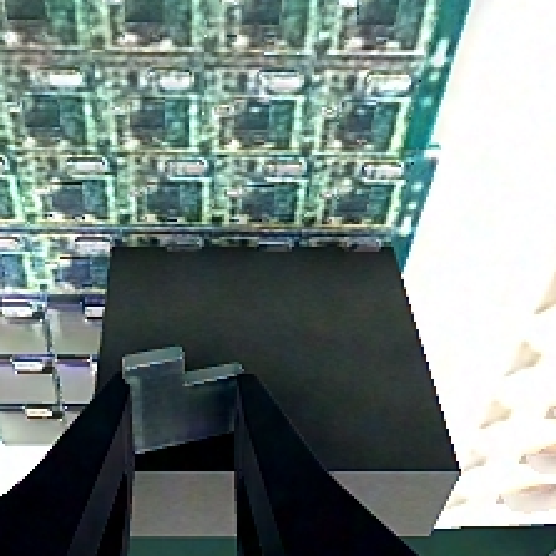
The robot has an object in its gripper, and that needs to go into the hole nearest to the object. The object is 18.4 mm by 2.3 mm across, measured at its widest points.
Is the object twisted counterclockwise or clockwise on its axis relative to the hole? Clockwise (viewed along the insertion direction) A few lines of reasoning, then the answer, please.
Across its leading end, its midline runs from (129, 450) to (238, 426)
Matched to the hole, that would run from (128, 438) to (241, 437)
So it's rolled about 15° counterclockwise
Final answer: counterclockwise
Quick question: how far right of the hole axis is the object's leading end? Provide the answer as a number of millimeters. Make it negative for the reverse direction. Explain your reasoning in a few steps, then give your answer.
Leading end at (184, 438), hole at (206, 436)
Gap along the axis ≈ 3.7 mm
Pushed straight in, it lands at (184, 449)
Its miss has a component of 21.7 px left
Scale that way ≈ 5.93 px/mm
Offset = 21.7 / 5.93 = 3.7 mm
Final answer: -3.7
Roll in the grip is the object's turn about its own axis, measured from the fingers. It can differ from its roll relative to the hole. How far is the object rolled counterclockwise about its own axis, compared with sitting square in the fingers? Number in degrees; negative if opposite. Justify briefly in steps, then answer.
Across its leading end, its midline runs from (129, 450) to (238, 426)
Square in the fingers, that would run from (128, 437) to (241, 438)
So it's rolled about 15° counterclockwise
Final answer: 15
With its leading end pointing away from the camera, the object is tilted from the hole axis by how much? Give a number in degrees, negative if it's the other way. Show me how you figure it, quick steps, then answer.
If it were straight, the object would be seen about 30° from end-on
It's seen about 37° from end-on
Its back end leans 37 - 30 = 7° away from the camera, so its leading end points towards the camera
Final answer: -7
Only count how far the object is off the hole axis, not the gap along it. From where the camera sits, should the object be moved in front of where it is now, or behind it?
behind
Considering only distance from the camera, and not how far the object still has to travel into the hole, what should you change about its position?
Move it farther from the camera
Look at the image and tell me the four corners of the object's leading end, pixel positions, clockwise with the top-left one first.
(128, 444), (236, 420), (240, 431), (130, 456)
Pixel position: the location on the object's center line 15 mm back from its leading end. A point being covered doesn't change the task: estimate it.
(184, 374)
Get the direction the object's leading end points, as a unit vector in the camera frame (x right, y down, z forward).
[-0.01, 0.84, 0.55]
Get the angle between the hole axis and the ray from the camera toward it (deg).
30
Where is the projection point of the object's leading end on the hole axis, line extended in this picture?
(207, 424)
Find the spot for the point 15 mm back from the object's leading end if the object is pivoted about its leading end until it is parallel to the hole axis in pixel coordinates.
(184, 385)
